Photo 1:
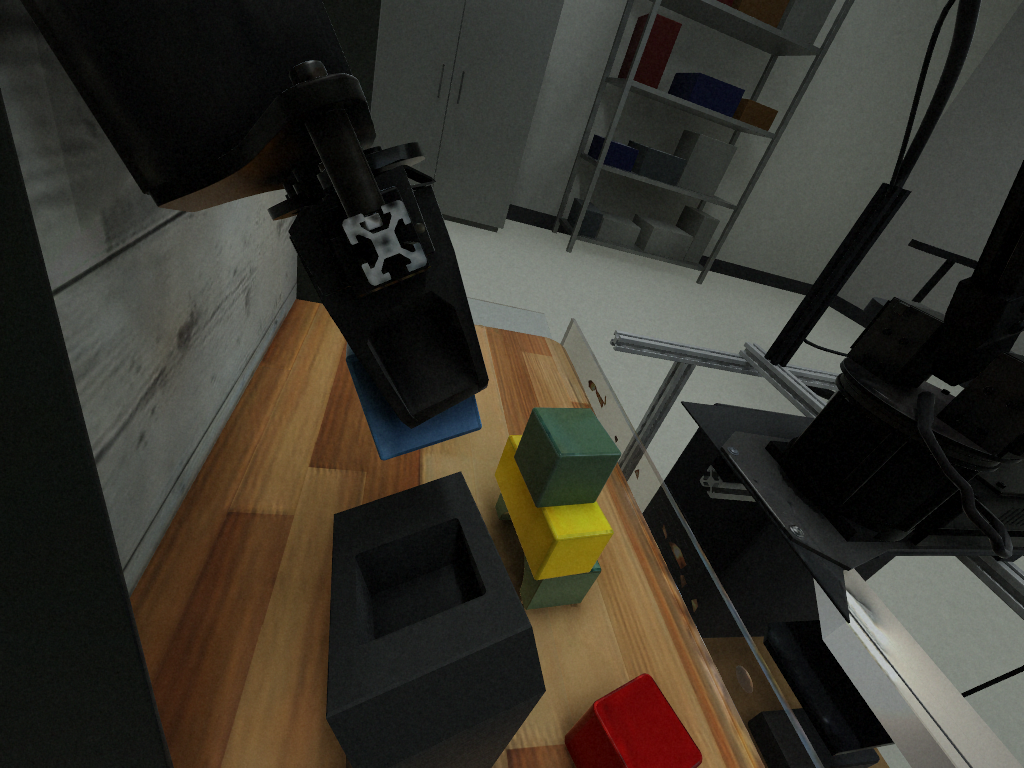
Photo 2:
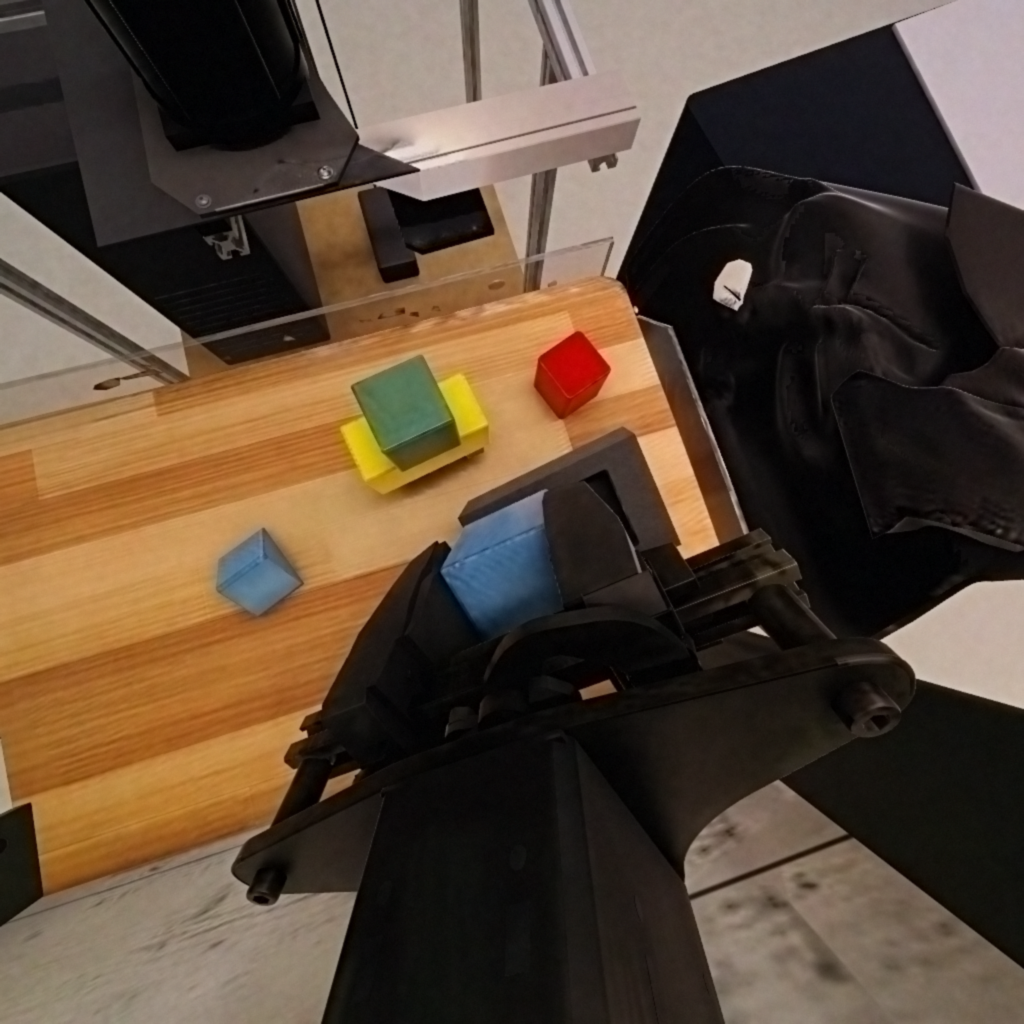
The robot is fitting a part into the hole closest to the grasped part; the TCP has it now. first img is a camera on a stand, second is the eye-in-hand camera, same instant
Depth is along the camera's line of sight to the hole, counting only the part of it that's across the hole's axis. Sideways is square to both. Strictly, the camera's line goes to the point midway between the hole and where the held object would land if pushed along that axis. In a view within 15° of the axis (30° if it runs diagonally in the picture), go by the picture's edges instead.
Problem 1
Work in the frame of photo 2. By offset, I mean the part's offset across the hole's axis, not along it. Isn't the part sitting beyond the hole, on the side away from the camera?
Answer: No
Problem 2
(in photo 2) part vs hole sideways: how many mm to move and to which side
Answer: 21 mm, right
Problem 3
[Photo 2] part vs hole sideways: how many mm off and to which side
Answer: 21 mm, left
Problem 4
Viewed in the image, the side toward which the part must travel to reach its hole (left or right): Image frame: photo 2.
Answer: Right
